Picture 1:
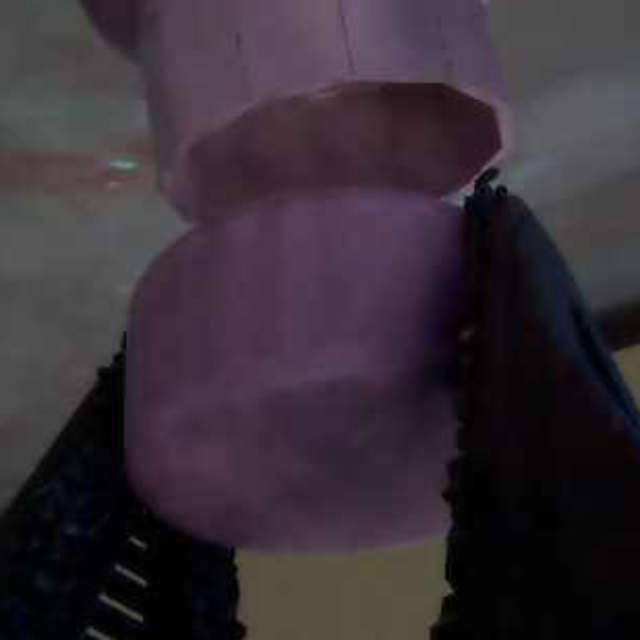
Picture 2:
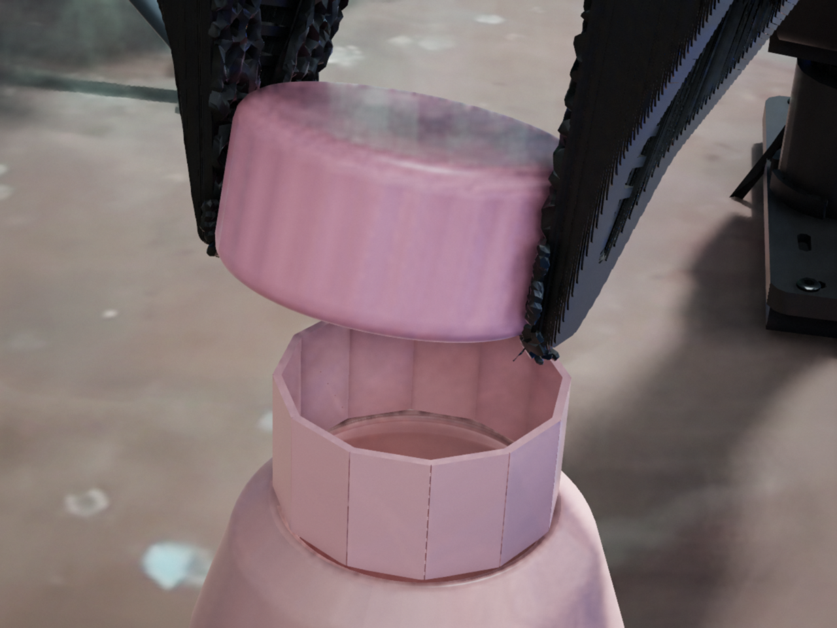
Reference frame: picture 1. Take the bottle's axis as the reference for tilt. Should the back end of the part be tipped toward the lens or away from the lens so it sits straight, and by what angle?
Away from the lens, 14°
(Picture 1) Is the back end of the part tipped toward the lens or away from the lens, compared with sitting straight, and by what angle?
Toward the lens, 14°
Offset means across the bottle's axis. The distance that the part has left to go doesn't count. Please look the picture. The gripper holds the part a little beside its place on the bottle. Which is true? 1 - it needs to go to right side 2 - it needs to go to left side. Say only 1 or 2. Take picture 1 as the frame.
1
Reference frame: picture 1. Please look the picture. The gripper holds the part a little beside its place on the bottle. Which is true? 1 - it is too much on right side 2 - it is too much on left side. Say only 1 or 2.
2
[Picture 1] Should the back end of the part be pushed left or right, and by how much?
Right, 4°
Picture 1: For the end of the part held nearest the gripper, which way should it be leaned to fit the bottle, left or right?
right
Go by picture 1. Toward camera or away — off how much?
5 mm away from the camera.
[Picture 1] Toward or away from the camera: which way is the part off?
Away from the camera
